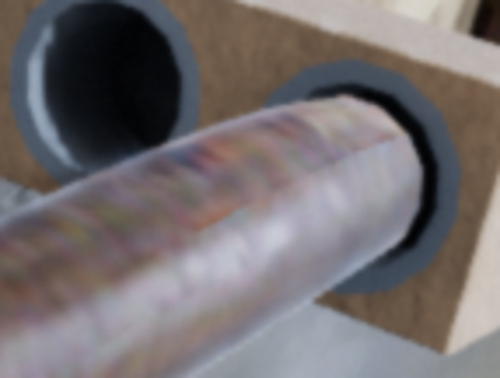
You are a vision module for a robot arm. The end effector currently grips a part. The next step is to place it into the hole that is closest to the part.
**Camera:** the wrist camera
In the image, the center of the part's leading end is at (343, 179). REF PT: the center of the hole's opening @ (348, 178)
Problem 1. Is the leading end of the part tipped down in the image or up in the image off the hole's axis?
up
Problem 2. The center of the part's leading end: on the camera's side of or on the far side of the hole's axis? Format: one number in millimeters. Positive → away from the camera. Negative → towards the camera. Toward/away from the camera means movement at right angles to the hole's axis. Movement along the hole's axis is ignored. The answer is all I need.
-0.2
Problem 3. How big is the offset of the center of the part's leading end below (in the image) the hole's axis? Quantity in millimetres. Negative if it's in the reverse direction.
-0.1
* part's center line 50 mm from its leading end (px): (199, 247)
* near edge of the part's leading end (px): (420, 157)
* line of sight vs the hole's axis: 24°
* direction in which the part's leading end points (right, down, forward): [0.45, -0.20, 0.87]
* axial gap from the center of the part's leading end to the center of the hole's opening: 2.3 mm
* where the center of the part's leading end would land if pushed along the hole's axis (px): (349, 177)
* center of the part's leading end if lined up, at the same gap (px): (342, 180)
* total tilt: 4°
